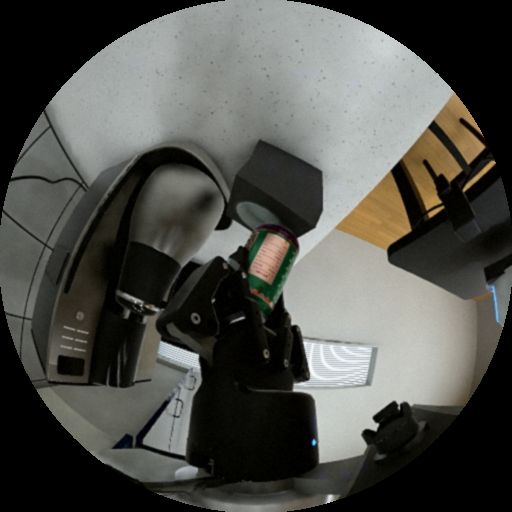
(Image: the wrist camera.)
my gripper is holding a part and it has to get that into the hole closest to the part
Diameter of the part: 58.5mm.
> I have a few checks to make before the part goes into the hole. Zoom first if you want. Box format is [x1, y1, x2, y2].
[190, 170, 350, 330]
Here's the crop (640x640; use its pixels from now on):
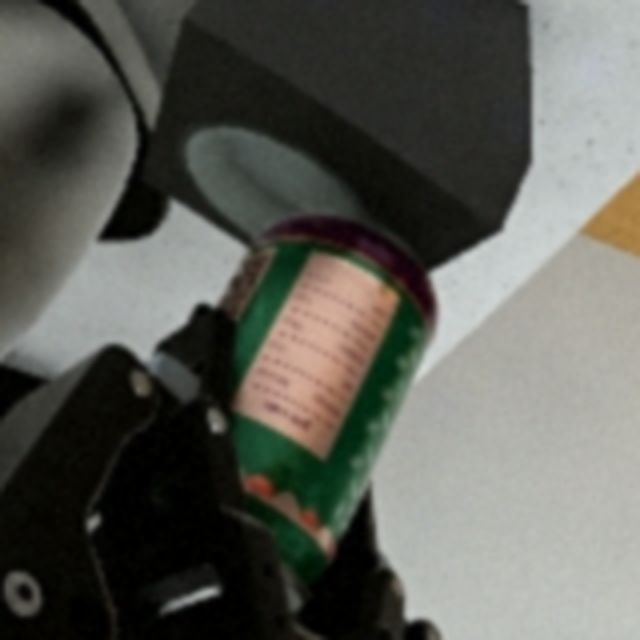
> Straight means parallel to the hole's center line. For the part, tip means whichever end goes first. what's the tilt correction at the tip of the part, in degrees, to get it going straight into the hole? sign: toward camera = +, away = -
+14°
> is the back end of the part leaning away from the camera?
no
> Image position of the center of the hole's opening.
(273, 199)
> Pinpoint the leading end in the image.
(349, 275)
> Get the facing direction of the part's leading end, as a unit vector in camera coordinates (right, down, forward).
[0.42, -0.75, 0.51]
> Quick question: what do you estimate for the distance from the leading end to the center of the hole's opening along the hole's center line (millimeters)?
10.2 mm
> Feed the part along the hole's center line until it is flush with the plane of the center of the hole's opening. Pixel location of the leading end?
(364, 248)
